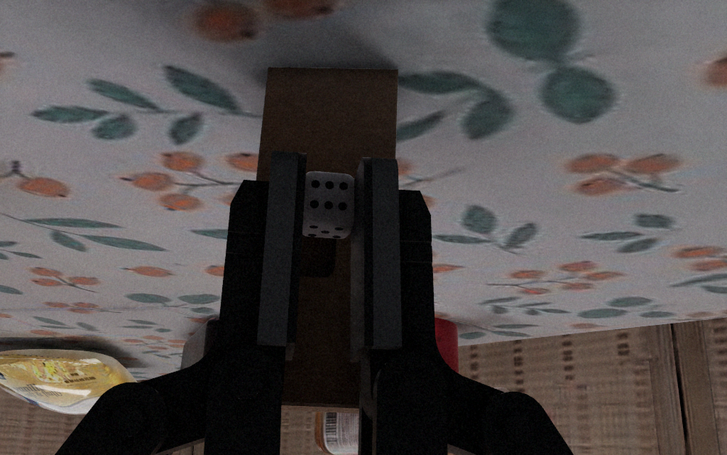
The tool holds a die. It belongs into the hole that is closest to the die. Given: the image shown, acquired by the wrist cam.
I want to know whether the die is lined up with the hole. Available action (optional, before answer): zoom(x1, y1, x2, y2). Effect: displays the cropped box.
zoom(210, 150, 410, 350)
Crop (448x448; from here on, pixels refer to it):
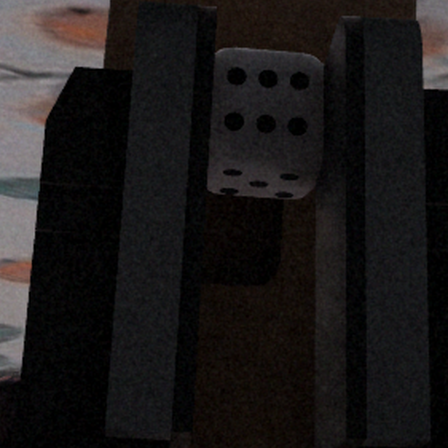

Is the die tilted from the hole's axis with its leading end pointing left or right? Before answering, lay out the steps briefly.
Leading end at [257, 146]
10 mm back along its center line: [265, 109]
If it were straight, that would be at [247, 108]
The difference has a component of 16.6 px right
At about 10.62 px/mm, that's 16.6 / 10.62 = 1.6 mm
Its tail end leans asin(1.6 / 10) = 9° that way, so its leading end points left
=> Left

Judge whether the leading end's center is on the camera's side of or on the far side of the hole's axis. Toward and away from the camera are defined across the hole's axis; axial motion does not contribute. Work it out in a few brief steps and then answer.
Leading end at [257, 146], hole at [224, 229]
Gap along the axis ≈ 36.9 mm
Pushed straight in, it lands at [284, 253]
Its miss has a component of 40.9 px towards the camera
Scale that way ≈ 7.67 px/mm
Offset = 40.9 / 7.67 = 5.3 mm
=> Camera's side
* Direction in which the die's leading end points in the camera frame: [-0.13, 0.33, 0.93]
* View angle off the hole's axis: 19°
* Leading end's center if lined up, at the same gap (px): [184, 117]
